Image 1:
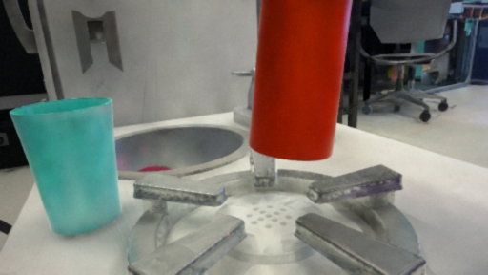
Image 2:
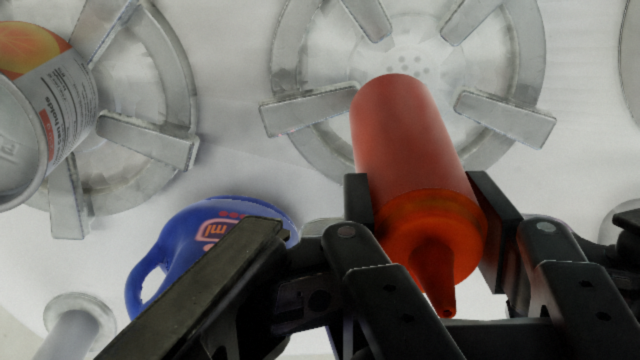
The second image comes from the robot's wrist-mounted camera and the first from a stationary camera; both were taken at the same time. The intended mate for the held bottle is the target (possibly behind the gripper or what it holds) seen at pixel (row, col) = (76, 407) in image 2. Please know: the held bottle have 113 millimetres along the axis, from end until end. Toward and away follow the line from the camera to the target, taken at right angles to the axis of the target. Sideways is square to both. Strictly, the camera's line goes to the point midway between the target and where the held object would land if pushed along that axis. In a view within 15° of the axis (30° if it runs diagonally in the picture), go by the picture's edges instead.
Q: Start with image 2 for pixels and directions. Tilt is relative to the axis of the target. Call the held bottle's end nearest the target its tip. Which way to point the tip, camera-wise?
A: Away from the camera.

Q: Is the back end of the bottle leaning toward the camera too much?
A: No

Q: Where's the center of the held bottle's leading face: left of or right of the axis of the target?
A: left

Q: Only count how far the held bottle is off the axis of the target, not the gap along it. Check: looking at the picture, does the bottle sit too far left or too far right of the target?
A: Too far left

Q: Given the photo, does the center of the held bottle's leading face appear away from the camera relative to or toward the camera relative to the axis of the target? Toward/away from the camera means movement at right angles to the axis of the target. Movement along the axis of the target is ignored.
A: away
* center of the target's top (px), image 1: x=267, y=215
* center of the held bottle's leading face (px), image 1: x=289, y=149
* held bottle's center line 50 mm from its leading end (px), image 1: x=303, y=27
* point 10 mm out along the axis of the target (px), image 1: x=266, y=196
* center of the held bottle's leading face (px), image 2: x=391, y=112
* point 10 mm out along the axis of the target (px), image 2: x=410, y=81
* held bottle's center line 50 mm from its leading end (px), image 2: x=408, y=175
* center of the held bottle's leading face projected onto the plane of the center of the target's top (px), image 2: x=383, y=91
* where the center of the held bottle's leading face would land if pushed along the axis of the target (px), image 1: x=290, y=223

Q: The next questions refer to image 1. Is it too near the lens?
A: Yes

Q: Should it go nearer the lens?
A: No

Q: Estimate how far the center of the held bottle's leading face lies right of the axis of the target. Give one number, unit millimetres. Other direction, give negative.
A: 10.8

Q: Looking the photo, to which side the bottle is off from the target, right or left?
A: Right
